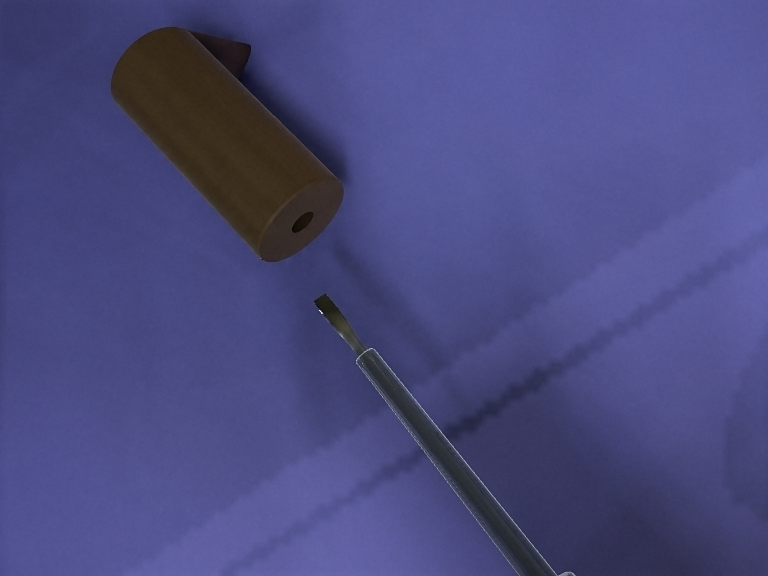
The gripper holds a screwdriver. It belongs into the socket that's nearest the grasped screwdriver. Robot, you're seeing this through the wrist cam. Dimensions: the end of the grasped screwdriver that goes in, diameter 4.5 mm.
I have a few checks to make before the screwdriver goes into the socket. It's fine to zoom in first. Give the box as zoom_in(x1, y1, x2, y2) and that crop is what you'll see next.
zoom_in(160, 150, 450, 440)
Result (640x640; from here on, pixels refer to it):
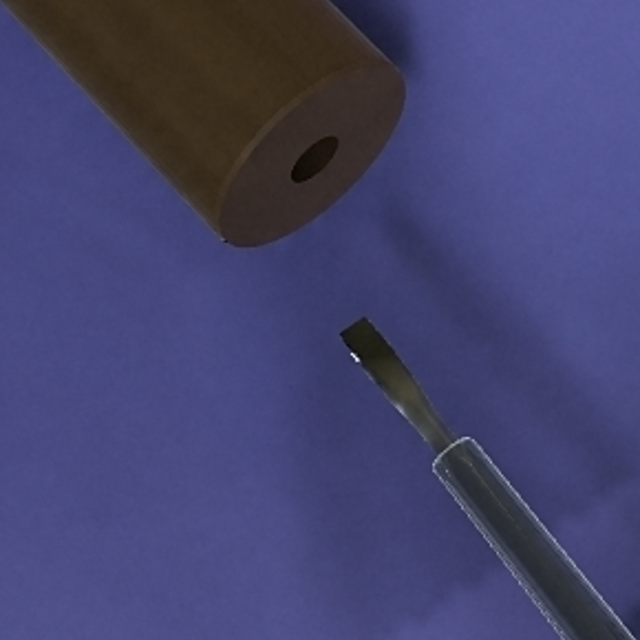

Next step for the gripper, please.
Tilt the screwdriver's tail end 5 degrees to the right, pivoting on its leading end. Shift the screwdriver 7.9 mm to the right and 3.5 mm further from the camera. Then push it straight in.

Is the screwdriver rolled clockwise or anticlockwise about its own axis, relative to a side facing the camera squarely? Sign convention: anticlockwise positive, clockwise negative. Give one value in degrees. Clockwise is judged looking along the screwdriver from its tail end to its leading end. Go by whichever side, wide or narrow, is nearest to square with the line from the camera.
-12

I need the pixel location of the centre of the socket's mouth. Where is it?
[315, 159]

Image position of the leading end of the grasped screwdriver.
[352, 325]

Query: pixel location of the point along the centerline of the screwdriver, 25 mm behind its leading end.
[527, 549]

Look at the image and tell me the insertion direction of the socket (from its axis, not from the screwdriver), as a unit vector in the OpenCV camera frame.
[-0.67, -0.69, 0.27]

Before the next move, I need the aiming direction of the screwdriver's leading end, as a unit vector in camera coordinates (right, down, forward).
[-0.61, -0.74, 0.27]

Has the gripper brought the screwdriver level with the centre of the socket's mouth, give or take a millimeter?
No

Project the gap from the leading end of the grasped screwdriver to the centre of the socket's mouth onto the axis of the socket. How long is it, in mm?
15.4 mm

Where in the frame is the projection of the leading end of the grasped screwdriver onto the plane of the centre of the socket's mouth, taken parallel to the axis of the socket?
[240, 207]
